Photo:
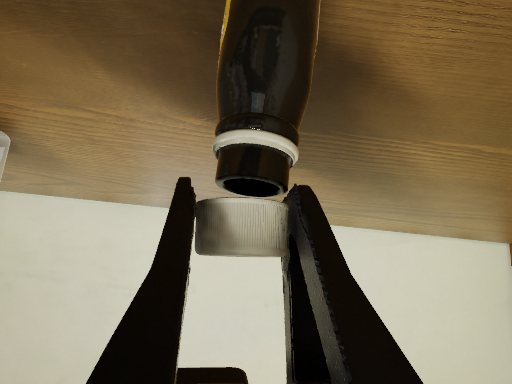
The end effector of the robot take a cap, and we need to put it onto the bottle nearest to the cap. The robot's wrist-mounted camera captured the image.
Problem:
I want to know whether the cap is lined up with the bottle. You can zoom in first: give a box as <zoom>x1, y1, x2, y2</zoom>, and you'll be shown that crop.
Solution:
<zoom>180, 140, 340, 300</zoom>
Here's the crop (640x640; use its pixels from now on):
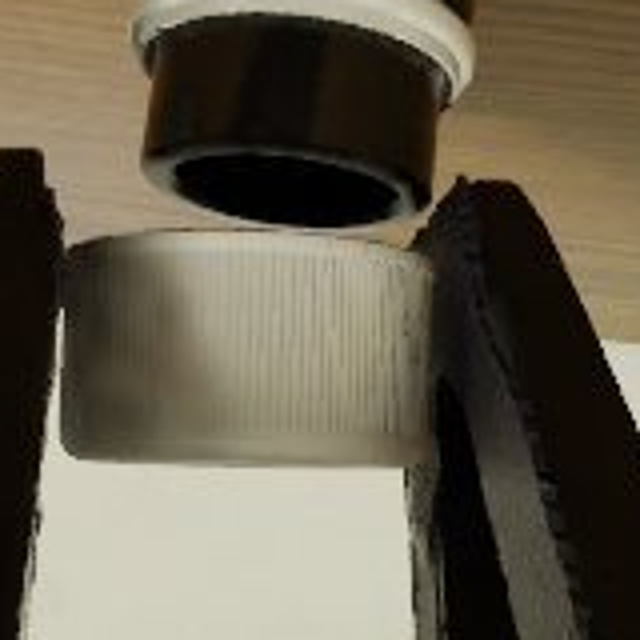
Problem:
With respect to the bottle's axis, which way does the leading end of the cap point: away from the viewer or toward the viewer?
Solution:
toward
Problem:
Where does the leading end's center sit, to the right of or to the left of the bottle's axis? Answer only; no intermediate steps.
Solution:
left
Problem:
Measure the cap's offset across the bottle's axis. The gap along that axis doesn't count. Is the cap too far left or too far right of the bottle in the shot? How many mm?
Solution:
Left, 2.2 mm
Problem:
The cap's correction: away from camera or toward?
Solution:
Away from the camera.
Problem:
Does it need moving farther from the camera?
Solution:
Yes.
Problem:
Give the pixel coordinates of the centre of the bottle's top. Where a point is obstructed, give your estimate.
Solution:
(284, 193)
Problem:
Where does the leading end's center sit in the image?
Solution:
(249, 260)
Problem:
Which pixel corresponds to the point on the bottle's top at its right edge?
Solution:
(431, 211)
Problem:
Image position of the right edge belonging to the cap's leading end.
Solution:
(432, 266)
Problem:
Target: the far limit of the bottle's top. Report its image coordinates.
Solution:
(278, 233)
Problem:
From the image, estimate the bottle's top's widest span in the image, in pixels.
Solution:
296 px
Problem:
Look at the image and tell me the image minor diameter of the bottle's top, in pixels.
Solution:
87 px
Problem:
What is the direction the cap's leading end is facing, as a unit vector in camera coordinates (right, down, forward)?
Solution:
[0.02, -0.98, 0.19]
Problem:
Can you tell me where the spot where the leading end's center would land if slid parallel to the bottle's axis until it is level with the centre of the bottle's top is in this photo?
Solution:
(258, 184)
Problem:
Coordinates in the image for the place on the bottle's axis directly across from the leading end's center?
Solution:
(276, 268)
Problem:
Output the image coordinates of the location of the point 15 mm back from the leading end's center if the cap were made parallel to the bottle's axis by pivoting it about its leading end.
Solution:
(226, 447)
